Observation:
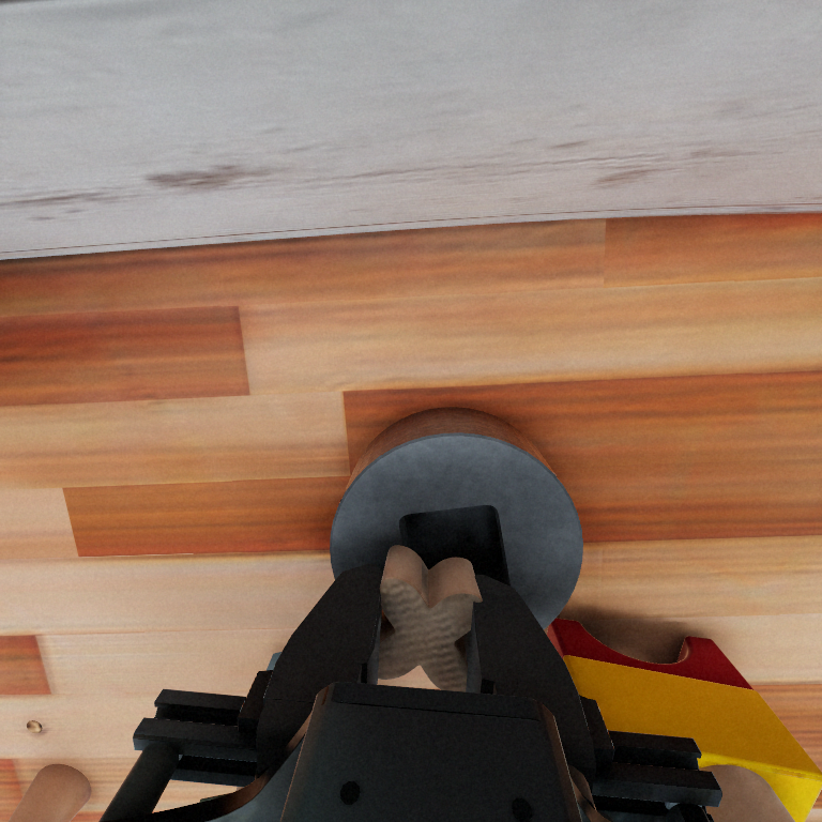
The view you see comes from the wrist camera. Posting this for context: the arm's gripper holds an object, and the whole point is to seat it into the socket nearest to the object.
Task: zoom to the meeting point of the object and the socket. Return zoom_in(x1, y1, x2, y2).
zoom_in(280, 480, 540, 740)
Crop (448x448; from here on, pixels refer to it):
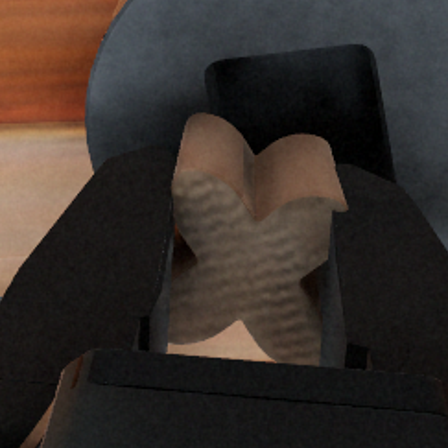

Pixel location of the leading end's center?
(249, 198)

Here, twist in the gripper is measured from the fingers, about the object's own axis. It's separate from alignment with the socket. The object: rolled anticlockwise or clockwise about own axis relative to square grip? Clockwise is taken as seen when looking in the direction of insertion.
Clockwise

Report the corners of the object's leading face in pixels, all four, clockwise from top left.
(187, 110), (336, 136), (310, 286), (162, 259)

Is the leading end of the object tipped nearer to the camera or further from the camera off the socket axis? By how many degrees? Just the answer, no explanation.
Further, 12°

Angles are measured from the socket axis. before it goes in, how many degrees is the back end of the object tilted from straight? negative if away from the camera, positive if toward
+12°

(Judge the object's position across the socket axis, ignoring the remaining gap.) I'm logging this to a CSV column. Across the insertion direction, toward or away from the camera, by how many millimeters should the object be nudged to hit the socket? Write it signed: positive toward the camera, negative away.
10.4

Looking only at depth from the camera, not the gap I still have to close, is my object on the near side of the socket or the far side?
It's on the far side.

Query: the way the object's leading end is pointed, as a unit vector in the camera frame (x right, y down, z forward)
[0.03, -0.03, 1.00]

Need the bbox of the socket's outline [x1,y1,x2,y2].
[200, 37, 398, 217]

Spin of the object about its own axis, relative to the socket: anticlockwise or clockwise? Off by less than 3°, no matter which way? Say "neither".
Clockwise

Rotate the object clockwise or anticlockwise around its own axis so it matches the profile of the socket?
Anticlockwise

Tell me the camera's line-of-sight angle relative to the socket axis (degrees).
30°

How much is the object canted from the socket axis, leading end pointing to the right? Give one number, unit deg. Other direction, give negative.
-1

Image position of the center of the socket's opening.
(301, 130)

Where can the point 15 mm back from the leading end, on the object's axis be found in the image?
(249, 239)

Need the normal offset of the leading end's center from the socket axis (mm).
13.9 mm
